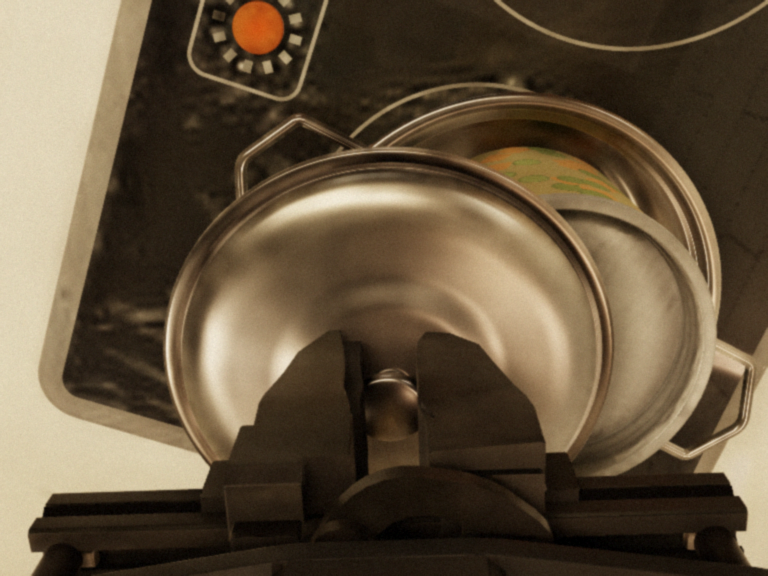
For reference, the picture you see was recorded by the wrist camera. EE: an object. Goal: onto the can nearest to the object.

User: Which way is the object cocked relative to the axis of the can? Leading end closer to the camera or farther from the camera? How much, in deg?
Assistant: closer, 4°

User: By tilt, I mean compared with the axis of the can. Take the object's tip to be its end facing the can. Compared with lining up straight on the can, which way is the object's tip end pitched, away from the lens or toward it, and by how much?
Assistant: Toward the lens, 4°

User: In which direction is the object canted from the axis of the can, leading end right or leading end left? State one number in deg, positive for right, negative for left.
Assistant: 1

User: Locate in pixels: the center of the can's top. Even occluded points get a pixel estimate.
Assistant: [555, 352]

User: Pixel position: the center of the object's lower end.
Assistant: [389, 363]

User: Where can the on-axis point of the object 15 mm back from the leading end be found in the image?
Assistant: [389, 402]

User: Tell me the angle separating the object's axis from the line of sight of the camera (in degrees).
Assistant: 29°

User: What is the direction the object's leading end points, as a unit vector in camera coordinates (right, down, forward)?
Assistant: [0.00, -0.41, 0.91]

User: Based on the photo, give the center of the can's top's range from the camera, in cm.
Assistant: 18.8 cm

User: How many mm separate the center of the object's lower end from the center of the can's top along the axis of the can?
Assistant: 4.4 mm

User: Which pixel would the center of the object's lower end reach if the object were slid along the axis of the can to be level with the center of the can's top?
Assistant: [389, 354]

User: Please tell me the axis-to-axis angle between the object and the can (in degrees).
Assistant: 4°
